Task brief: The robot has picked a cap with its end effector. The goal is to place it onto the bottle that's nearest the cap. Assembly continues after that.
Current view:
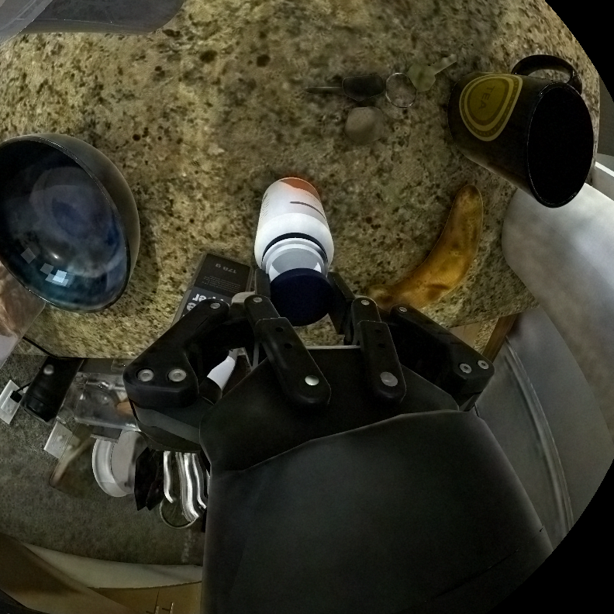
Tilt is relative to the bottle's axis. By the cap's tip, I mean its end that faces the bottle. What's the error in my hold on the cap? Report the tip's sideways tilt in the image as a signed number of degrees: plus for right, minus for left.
-5°
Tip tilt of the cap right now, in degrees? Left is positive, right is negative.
+5°
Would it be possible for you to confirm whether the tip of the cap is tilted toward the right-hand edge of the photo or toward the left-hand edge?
It is tilted toward the left-hand edge.
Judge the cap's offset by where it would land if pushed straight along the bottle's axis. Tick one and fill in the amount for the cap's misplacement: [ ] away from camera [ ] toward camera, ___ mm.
Away from camera, 13.0 mm
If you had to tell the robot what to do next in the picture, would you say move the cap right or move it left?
I'd say move it left.
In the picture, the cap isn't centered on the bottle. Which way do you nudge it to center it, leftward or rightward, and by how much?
Leftward, 1.7 mm
